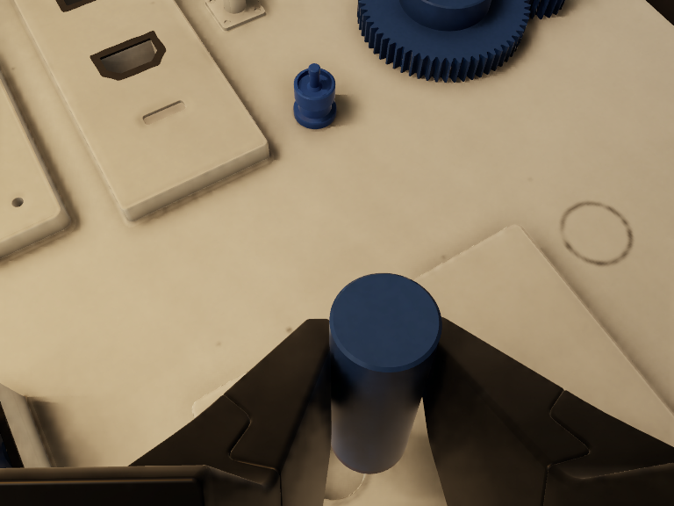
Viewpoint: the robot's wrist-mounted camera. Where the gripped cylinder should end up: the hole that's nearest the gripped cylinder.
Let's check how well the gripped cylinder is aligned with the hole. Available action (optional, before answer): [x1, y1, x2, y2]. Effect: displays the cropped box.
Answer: [230, 236, 500, 506]
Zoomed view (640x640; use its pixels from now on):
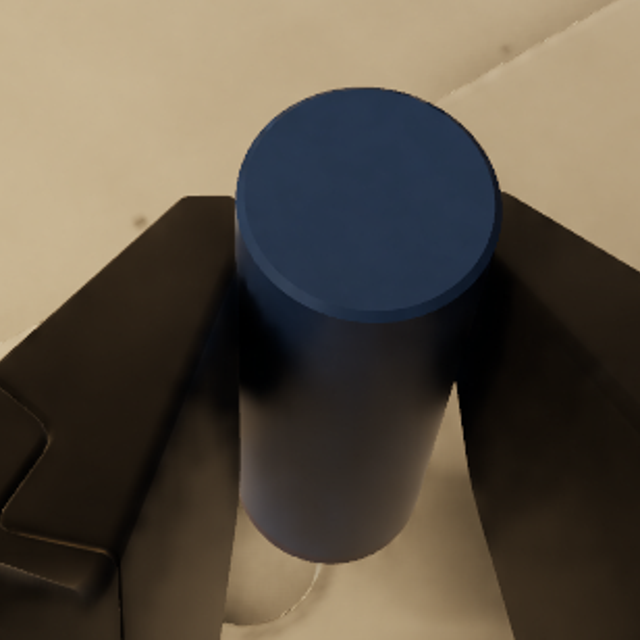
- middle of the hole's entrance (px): (243,537)
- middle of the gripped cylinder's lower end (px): (327,471)
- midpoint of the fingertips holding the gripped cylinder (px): (322,263)
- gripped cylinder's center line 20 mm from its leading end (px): (341,382)
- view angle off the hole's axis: 8°
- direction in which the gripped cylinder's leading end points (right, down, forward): [-0.01, 0.57, 0.82]
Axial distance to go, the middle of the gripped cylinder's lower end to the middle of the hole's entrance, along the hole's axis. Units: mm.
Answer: Unclear from nearly end-on: roughly 24 to 42 mm. A look from the side would help.
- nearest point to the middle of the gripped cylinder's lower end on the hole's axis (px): (248,490)
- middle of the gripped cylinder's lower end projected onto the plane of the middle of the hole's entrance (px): (309,520)
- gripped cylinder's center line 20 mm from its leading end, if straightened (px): (345,422)
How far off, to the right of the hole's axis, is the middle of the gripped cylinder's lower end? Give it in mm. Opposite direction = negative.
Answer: 6.9
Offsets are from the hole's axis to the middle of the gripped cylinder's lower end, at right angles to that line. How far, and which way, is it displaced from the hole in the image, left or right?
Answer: 6.9 mm right
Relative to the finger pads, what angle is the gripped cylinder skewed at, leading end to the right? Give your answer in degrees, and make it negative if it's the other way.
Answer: 0
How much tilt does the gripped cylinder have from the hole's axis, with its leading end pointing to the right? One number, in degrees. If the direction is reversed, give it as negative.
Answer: 1
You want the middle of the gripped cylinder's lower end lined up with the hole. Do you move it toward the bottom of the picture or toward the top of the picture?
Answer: down
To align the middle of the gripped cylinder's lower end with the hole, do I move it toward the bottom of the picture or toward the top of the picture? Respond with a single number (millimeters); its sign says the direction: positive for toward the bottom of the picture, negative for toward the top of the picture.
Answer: 1.6
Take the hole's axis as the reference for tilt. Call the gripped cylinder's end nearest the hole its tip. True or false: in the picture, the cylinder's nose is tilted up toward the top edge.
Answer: False
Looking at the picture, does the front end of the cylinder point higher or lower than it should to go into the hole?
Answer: lower
